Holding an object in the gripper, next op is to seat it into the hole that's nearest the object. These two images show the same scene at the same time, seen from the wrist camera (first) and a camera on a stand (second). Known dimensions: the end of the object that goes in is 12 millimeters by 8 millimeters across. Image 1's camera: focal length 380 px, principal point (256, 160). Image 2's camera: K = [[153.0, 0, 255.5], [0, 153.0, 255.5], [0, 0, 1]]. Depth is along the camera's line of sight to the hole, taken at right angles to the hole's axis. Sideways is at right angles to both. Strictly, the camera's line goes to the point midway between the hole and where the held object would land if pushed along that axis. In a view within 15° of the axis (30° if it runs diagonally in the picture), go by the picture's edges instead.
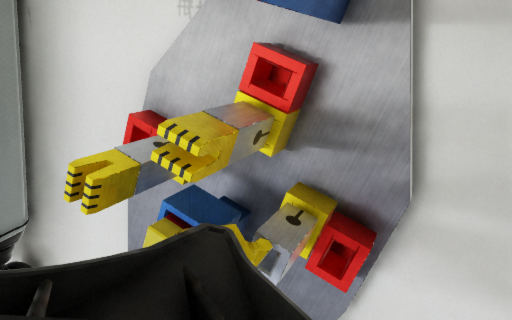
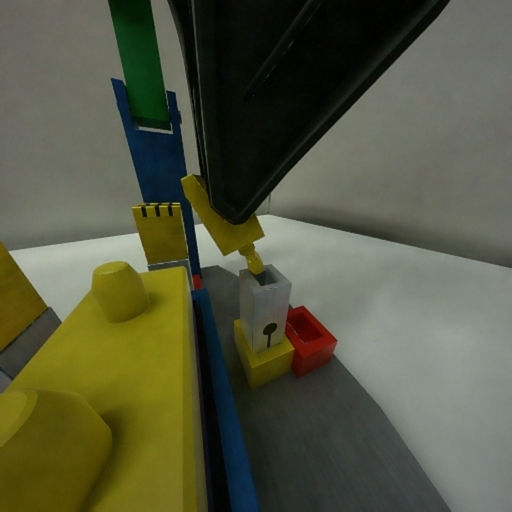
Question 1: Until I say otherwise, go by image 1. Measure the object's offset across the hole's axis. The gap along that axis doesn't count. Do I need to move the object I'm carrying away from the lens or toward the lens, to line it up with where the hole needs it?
I need to move it away from the lens.
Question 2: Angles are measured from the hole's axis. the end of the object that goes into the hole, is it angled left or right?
right
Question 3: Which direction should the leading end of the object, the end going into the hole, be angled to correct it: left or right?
left
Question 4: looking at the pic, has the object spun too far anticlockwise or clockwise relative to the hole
clockwise
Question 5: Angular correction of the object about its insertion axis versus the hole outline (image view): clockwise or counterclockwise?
counterclockwise
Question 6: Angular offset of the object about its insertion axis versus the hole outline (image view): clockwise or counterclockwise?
clockwise
